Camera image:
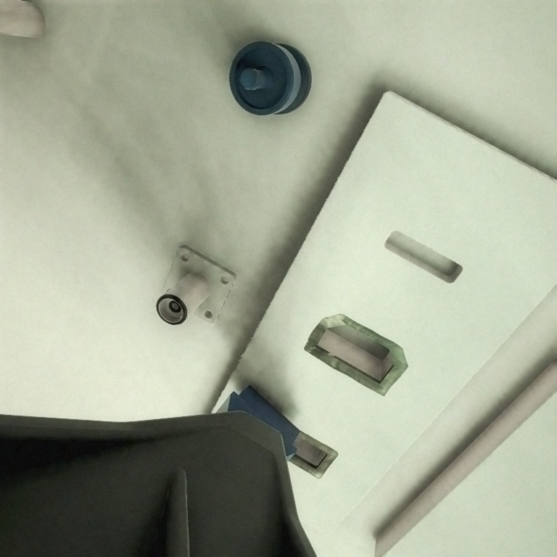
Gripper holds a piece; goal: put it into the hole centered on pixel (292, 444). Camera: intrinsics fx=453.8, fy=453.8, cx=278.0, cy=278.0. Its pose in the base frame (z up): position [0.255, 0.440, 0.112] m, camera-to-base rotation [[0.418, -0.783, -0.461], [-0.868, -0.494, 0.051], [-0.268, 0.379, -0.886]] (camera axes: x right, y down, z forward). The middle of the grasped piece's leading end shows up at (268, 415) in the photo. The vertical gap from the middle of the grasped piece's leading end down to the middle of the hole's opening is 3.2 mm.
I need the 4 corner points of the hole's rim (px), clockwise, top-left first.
(268, 418), (328, 454), (316, 469), (257, 435)

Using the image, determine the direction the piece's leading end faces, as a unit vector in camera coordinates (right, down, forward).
[0.31, -0.13, 0.94]

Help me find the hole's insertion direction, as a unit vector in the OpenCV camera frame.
[0.27, -0.38, 0.89]

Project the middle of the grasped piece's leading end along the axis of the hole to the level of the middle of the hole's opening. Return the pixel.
(271, 408)

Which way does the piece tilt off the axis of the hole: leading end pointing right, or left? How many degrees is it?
right, 7.1°

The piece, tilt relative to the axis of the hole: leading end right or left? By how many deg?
right, 7.1°

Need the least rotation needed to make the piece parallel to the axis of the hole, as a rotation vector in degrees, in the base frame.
[9, -12, 0]

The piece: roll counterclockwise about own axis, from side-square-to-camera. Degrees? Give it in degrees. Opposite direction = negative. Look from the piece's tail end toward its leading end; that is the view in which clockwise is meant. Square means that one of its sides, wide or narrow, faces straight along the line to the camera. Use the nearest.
-1.2

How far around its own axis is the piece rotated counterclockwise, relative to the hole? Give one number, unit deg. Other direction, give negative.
-7.2

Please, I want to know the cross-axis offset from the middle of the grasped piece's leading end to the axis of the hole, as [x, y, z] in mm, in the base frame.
[-7.6, -10.5, 0.0]

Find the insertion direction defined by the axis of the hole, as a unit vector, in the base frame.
[0.00, 0.00, -1.00]

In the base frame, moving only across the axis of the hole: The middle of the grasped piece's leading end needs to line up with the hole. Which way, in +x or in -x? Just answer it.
-x

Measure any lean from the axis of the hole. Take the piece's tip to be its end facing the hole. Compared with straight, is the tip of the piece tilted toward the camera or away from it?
The tip is tilted 13.2° away from the camera.

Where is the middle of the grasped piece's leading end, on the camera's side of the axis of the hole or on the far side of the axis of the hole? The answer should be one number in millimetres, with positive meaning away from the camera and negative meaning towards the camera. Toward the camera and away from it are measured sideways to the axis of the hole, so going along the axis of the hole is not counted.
-9.2

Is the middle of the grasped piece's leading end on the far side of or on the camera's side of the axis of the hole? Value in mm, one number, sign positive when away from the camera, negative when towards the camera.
-9.2

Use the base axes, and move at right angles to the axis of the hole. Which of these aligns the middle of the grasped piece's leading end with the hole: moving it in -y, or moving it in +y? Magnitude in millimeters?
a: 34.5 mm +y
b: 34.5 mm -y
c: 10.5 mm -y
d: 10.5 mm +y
c
